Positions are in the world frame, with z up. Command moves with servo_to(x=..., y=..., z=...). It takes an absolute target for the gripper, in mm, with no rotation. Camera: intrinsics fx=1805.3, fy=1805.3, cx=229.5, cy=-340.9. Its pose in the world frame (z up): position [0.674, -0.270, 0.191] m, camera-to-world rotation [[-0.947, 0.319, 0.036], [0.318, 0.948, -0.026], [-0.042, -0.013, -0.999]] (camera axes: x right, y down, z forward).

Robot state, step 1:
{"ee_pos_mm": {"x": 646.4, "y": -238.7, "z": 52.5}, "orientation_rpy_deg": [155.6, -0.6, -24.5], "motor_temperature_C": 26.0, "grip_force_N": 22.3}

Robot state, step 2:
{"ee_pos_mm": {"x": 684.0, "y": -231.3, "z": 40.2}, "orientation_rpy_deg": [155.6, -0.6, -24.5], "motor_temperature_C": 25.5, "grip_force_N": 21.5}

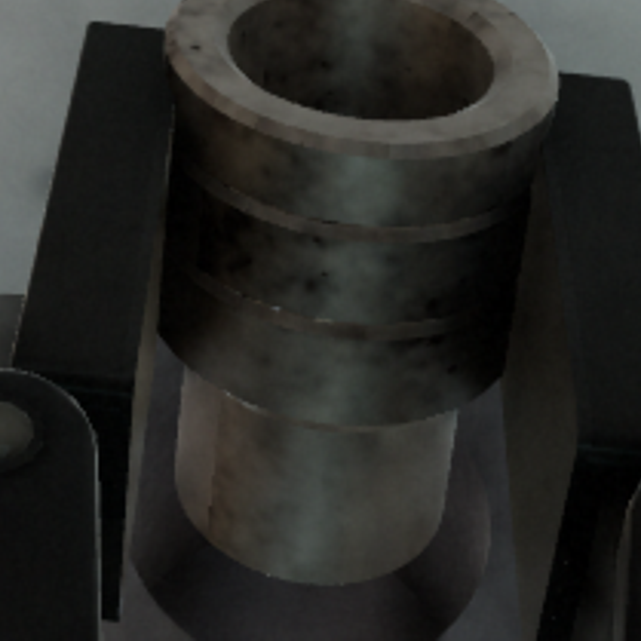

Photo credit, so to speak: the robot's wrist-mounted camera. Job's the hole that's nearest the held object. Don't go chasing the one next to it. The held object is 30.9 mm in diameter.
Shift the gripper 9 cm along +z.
servo_to(x=684.0, y=-231.3, z=130.2)
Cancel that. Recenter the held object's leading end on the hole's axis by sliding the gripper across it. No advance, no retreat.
servo_to(x=684.0, y=-231.5, z=39.8)
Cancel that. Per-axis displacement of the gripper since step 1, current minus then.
{"x": 37.6, "y": 7.4, "z": -12.3}
